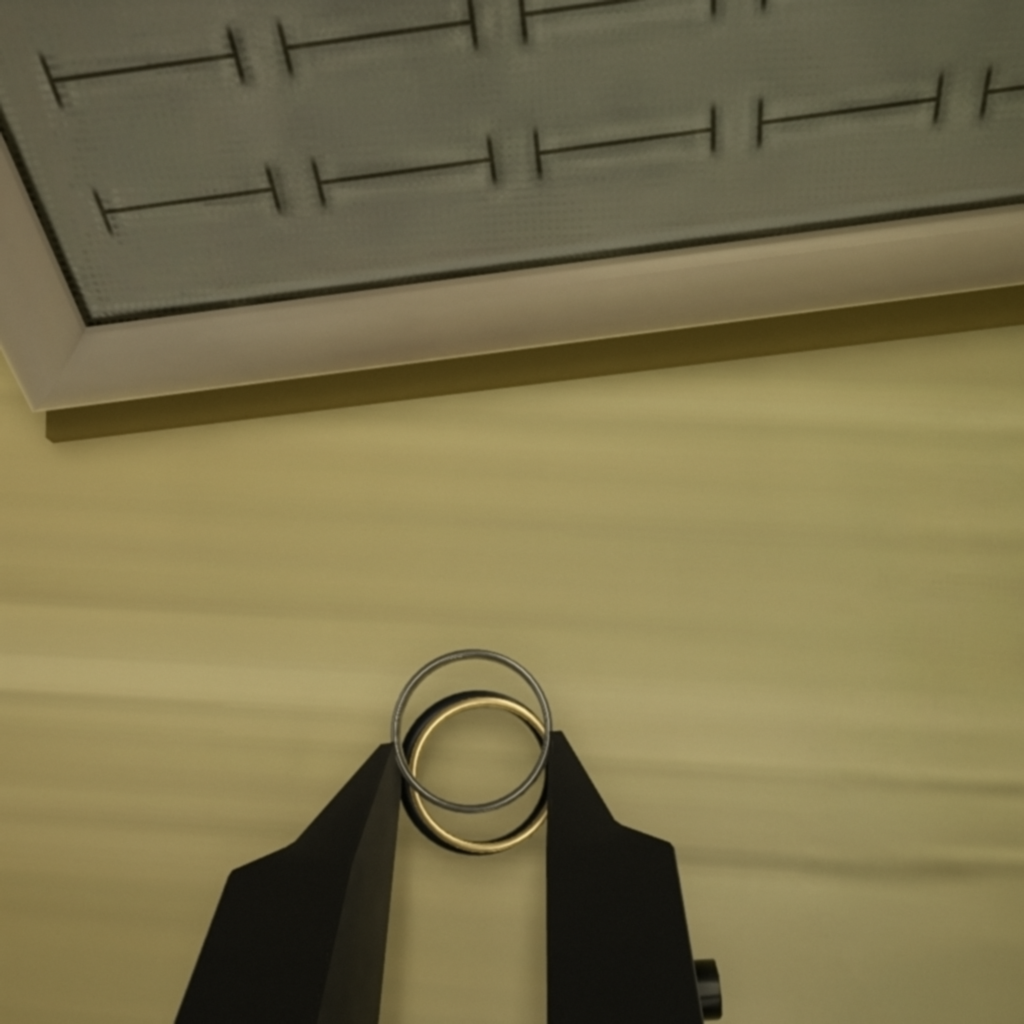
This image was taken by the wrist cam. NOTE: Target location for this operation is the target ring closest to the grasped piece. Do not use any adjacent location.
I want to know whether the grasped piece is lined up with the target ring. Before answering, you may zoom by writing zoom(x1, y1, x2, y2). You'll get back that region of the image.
zoom(260, 510, 670, 920)
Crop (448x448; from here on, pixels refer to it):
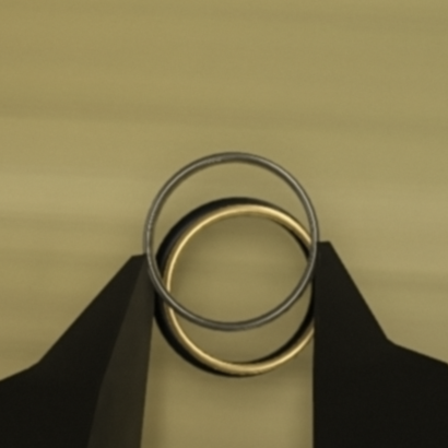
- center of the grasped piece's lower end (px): (232, 242)
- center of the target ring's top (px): (244, 287)

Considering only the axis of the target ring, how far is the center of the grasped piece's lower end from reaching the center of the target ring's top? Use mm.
Unclear when looking along the axis: about 9 to 27 mm. A side view would help.

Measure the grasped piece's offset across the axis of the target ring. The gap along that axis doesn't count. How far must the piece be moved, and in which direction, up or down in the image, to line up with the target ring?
4.4 mm down

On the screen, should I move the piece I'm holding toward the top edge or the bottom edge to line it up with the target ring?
bottom
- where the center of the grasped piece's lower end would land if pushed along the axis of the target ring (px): (241, 252)

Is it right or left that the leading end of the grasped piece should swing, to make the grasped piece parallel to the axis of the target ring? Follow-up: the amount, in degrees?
left, 1 deg
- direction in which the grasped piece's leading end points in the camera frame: [0.07, 0.31, 0.95]

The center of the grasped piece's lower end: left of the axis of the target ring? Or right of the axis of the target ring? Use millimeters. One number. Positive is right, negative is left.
-0.4
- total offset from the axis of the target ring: 4.4 mm
